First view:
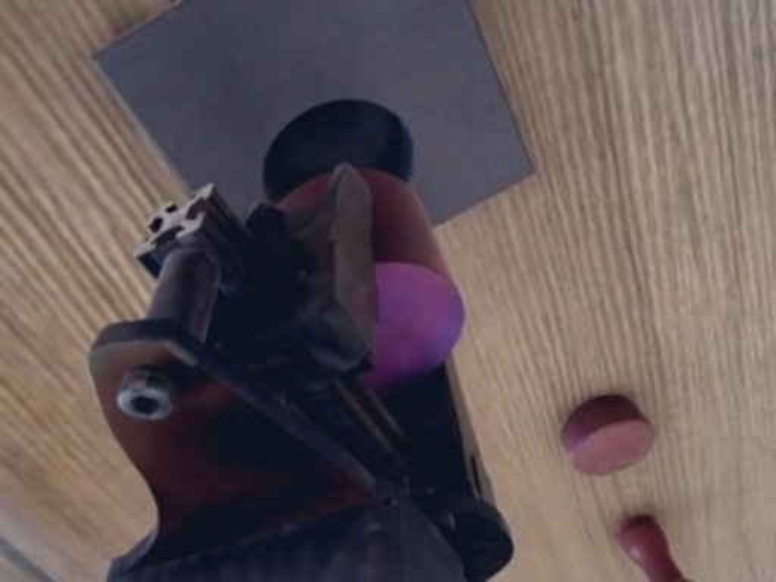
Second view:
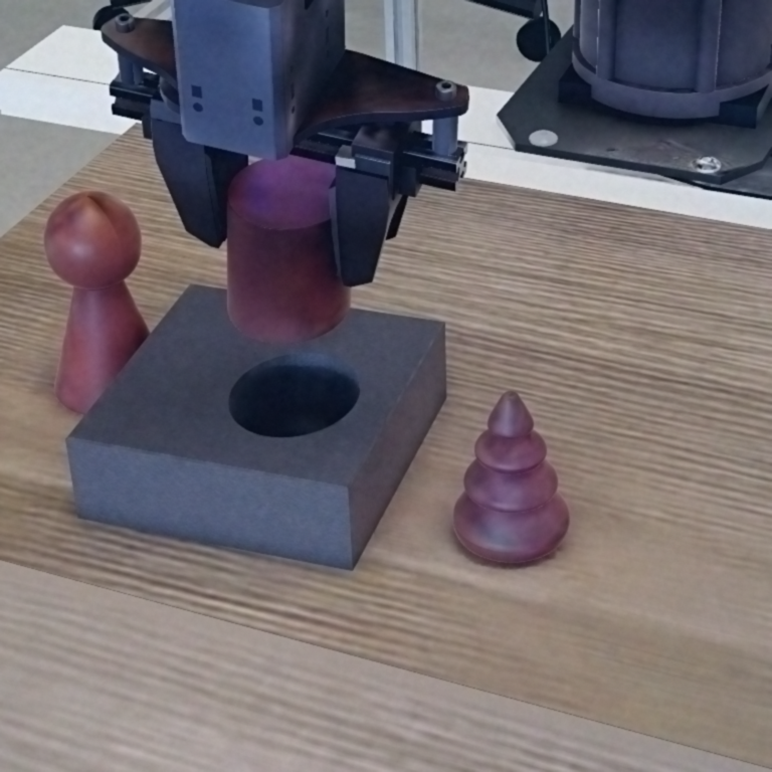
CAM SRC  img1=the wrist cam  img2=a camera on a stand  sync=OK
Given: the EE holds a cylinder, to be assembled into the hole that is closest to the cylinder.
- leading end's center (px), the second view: (289, 304)
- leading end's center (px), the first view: (342, 235)
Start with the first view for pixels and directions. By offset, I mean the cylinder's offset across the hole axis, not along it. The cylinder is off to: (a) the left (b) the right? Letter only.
a
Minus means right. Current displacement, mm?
4 mm
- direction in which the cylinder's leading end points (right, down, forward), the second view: [-0.05, 0.79, 0.60]
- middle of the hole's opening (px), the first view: (339, 170)
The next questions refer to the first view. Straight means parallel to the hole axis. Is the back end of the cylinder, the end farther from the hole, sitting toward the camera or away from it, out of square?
Away from it
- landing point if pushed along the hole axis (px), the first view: (330, 184)
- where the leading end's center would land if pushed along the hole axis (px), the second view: (296, 402)
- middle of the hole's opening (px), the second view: (294, 393)
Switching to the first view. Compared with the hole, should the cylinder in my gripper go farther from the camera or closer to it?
It should go closer to the camera.
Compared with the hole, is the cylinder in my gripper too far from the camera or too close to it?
It's too far from the camera.
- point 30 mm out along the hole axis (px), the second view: (288, 311)
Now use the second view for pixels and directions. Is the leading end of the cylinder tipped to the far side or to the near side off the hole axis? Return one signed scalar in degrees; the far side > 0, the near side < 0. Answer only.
3
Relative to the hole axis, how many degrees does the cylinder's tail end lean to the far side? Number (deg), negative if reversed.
-3
